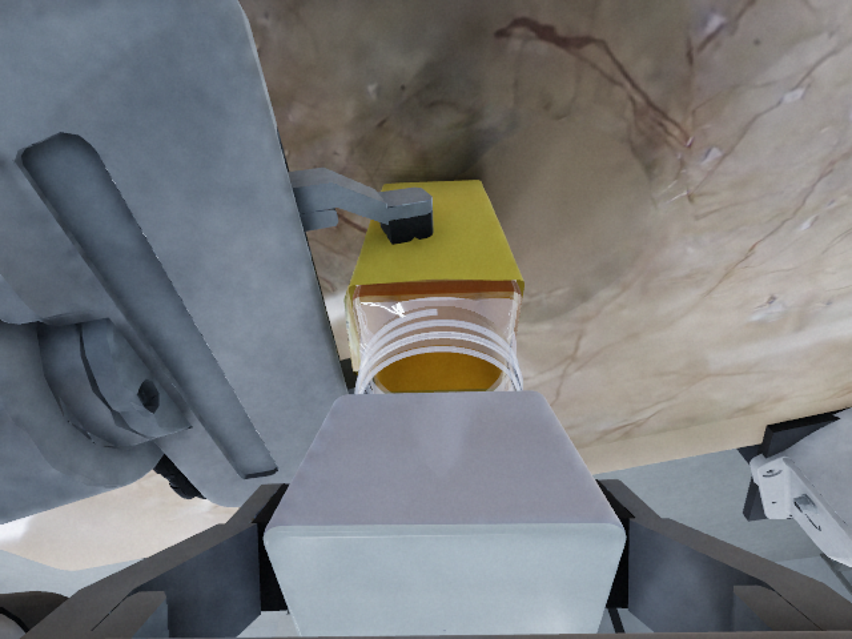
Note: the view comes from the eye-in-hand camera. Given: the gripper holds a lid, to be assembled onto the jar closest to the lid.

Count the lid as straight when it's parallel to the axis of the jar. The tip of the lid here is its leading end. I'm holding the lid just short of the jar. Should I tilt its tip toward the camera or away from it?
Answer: Toward the camera.
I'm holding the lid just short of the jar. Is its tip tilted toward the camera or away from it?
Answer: Away from the camera.
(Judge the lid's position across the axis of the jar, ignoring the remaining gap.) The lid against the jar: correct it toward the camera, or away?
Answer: toward the camera
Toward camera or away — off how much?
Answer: 6.3 mm away from the camera.
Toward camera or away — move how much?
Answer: 6.3 mm toward the camera.
